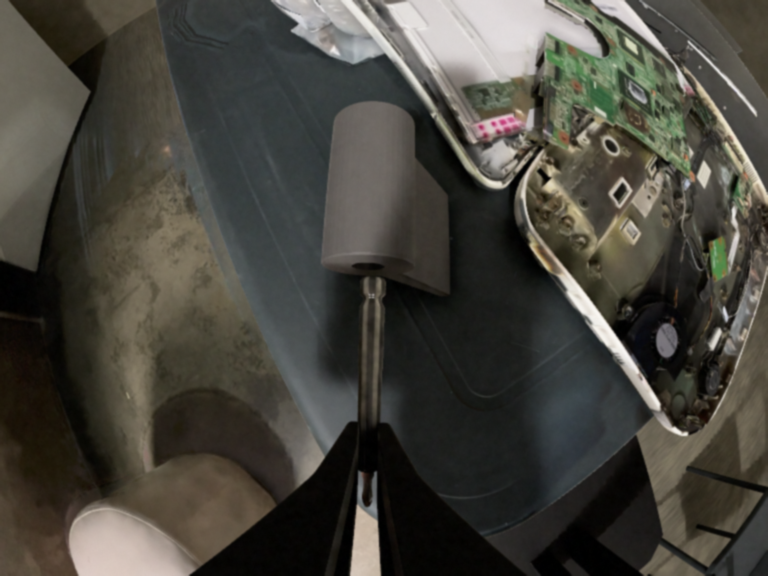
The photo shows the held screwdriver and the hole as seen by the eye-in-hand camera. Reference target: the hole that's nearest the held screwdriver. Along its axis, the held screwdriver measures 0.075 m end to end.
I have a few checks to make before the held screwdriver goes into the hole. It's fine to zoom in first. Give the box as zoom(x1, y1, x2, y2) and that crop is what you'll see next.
zoom(300, 230, 450, 380)
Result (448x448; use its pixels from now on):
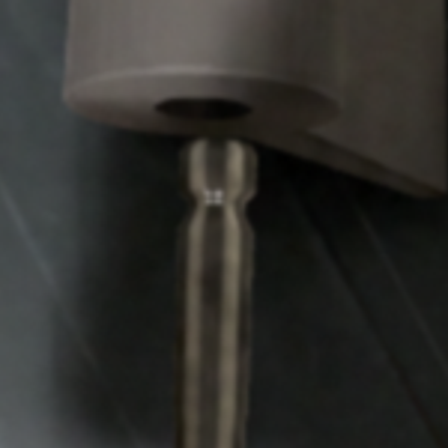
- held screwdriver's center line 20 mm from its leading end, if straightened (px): (212, 338)
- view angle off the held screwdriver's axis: 81.5 degrees
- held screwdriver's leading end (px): (218, 143)

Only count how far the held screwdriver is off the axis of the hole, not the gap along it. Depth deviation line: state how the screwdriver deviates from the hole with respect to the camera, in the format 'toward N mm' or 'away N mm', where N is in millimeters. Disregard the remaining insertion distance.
toward 4.0 mm

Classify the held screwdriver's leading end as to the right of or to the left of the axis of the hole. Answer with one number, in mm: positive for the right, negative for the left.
1.7

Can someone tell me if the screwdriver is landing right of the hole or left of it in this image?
It's landing right of it.
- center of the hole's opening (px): (203, 109)
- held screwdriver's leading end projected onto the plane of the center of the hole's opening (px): (219, 101)
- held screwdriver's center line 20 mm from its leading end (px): (212, 338)
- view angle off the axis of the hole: 77.1 degrees
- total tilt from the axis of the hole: 2.6 degrees
